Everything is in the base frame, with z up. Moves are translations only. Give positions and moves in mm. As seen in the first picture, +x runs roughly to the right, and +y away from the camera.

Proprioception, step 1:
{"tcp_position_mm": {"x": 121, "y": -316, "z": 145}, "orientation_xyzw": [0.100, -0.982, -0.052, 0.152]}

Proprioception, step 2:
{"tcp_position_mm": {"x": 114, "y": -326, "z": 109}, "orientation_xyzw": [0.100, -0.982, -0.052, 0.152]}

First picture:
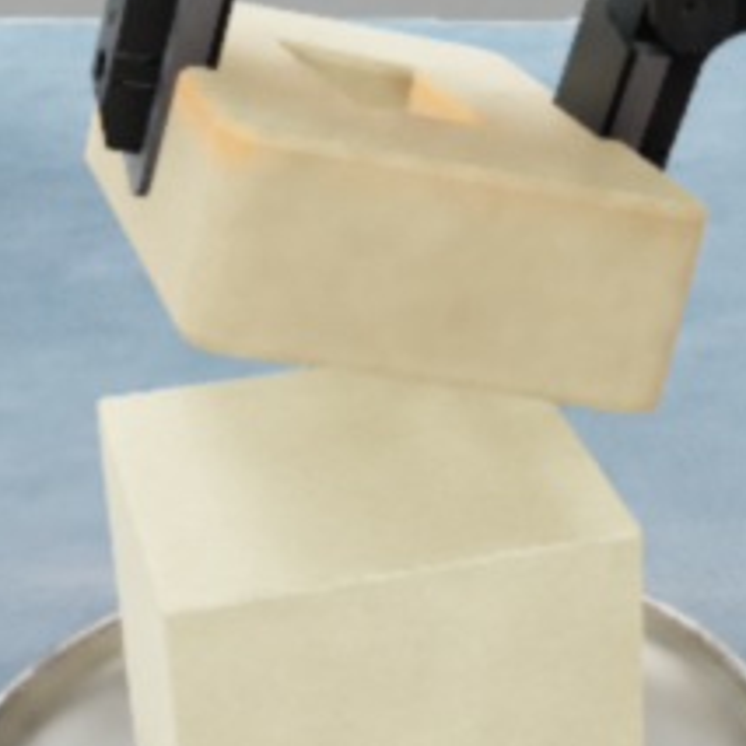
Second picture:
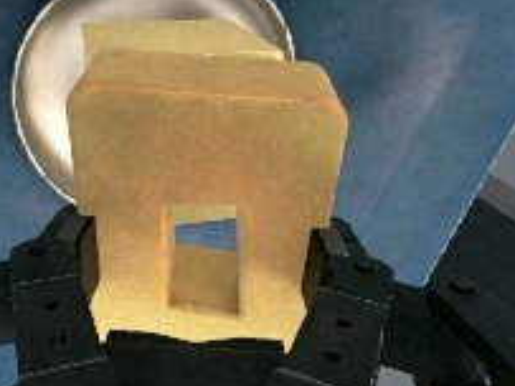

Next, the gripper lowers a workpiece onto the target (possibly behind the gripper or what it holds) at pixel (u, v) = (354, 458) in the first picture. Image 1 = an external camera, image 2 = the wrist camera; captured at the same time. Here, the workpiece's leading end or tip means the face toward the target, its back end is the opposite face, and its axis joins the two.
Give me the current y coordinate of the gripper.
-326
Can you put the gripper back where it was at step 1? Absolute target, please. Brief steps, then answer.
Now at {"x": 114, "y": -326, "z": 109}
Move by {"x": 7, "y": 10, "z": 36}
x: 114 + 7 = 121
y: -326 + 10 = -316
z: 109 + 36 = 145
Answer: {"x": 121, "y": -316, "z": 145}
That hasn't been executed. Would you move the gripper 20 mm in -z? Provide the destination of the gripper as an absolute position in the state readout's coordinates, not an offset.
{"x": 114, "y": -326, "z": 89}
